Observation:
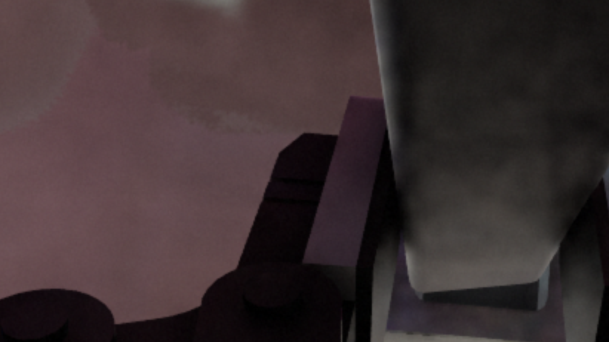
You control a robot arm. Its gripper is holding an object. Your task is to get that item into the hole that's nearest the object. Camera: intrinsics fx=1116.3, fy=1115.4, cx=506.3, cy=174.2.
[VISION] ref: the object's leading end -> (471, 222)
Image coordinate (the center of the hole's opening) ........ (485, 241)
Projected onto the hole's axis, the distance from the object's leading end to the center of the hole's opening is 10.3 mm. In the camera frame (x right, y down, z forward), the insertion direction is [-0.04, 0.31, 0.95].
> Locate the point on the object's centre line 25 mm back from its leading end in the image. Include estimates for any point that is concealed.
(477, 186)

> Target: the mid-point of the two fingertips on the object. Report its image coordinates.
(484, 201)

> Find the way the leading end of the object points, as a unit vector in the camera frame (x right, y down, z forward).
[-0.06, 0.24, 0.97]

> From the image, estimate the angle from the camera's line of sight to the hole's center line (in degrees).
15

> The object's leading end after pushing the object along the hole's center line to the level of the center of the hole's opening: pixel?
(470, 239)

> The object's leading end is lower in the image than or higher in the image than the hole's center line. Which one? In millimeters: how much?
0.4 mm higher

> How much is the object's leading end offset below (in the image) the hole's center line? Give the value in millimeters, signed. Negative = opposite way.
-0.4

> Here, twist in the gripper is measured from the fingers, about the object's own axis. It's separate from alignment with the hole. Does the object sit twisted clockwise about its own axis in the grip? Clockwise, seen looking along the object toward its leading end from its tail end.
no

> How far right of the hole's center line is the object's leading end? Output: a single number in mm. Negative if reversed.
-2.5

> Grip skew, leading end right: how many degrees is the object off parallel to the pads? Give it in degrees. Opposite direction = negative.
0

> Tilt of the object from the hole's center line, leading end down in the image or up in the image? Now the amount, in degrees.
4° up

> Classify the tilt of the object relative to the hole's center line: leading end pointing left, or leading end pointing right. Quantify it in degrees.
1° left

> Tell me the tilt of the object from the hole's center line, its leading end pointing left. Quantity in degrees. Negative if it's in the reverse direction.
1

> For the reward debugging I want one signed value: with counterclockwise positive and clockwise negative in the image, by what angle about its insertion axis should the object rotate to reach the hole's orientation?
-11°

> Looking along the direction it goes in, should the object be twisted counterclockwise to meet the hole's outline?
No.

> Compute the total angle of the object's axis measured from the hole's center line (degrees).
5
